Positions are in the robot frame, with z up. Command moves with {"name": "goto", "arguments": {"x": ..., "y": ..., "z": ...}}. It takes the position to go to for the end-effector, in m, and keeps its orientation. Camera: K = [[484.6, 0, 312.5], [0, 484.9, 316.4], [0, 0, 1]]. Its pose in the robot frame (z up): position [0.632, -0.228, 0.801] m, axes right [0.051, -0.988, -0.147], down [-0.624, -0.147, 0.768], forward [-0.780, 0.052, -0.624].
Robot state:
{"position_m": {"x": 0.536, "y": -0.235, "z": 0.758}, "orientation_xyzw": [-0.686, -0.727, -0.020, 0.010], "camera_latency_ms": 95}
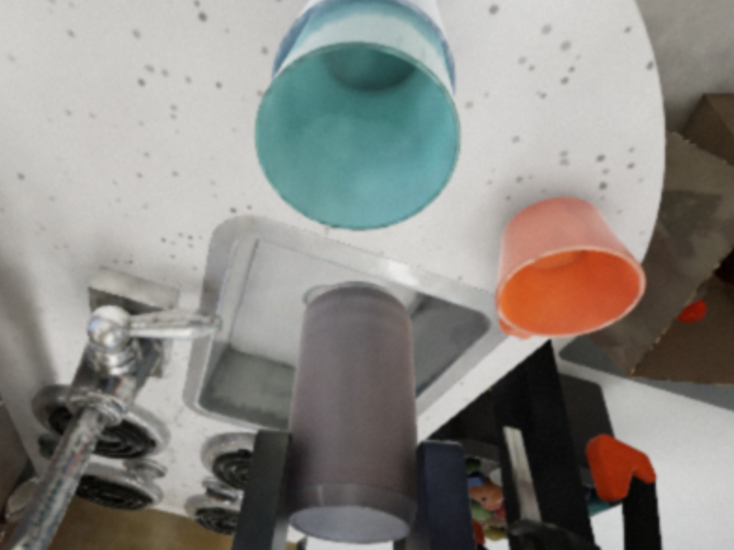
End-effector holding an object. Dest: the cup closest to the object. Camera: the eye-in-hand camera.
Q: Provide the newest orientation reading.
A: [-0.686, -0.727, -0.020, 0.010]
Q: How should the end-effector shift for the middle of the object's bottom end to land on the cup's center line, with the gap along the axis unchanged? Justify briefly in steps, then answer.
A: Now at {"x": 0.536, "y": -0.235, "z": 0.758}
Move by {"x": 0.034, "y": 0.006, "z": 0.000}
x: 0.536 + 0.034 = 0.570
y: -0.235 + 0.006 = -0.229
z: 0.758 + 0.000 = 0.758
So: {"name": "goto", "arguments": {"x": 0.570, "y": -0.229, "z": 0.758}}
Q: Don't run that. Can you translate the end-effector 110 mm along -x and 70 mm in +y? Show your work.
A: Now at {"x": 0.536, "y": -0.235, "z": 0.758}
Move by {"x": -0.110, "y": 0.070, "z": 0.000}
x: 0.536 - 0.110 = 0.426
y: -0.235 + 0.070 = -0.165
z: 0.758 + 0.000 = 0.758
So: {"name": "goto", "arguments": {"x": 0.426, "y": -0.165, "z": 0.758}}
